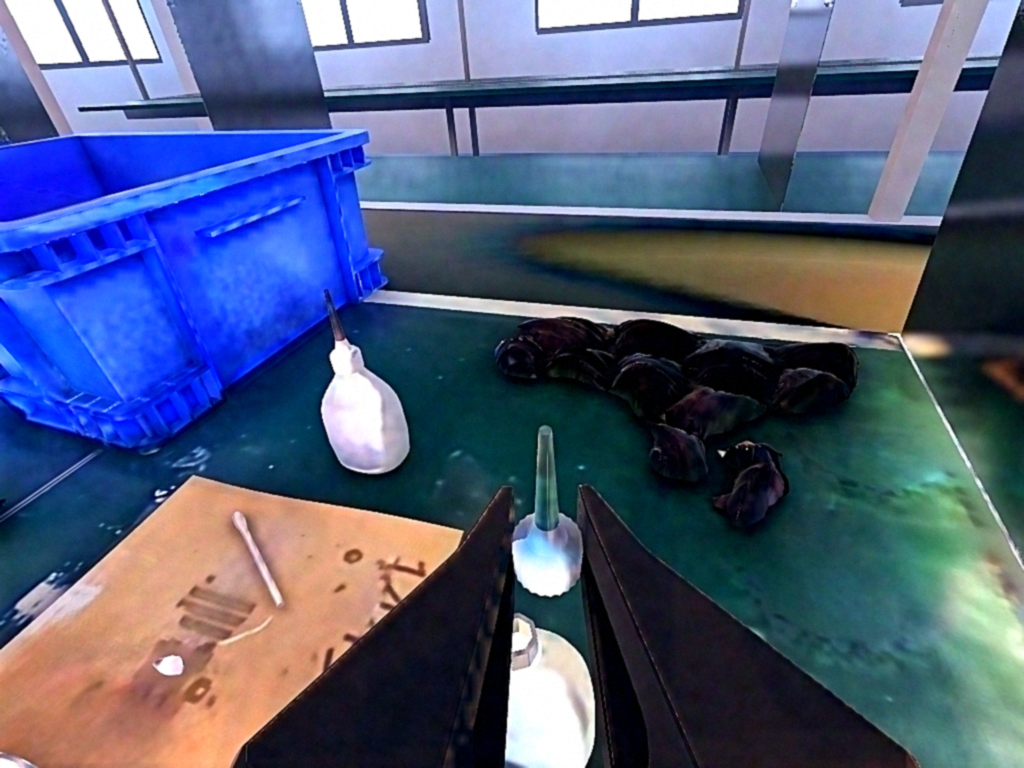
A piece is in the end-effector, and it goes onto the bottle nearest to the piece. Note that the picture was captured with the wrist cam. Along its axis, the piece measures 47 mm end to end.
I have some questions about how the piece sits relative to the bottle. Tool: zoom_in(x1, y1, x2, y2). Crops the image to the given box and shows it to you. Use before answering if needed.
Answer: zoom_in(390, 398, 760, 768)
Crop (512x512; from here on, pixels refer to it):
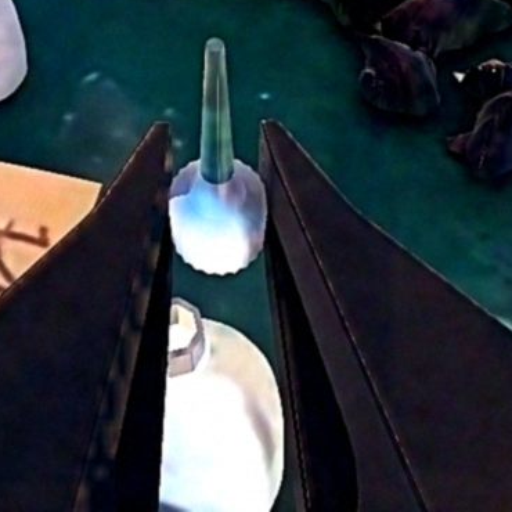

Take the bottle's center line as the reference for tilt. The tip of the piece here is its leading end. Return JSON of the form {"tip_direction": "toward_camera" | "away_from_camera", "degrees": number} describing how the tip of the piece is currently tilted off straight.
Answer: {"tip_direction": "away_from_camera", "degrees": 8}

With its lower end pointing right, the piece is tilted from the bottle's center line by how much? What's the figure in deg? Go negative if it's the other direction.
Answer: 0

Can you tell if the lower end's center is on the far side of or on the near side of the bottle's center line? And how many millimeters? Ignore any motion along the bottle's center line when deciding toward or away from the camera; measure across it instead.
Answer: 1 mm to the near side

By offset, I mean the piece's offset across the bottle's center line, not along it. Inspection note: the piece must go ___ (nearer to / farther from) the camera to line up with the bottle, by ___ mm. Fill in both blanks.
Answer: Farther from, 1 mm
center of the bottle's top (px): (173, 327)
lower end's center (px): (217, 227)
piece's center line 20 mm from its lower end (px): (216, 163)
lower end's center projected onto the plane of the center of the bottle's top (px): (220, 329)
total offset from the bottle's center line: 9 mm
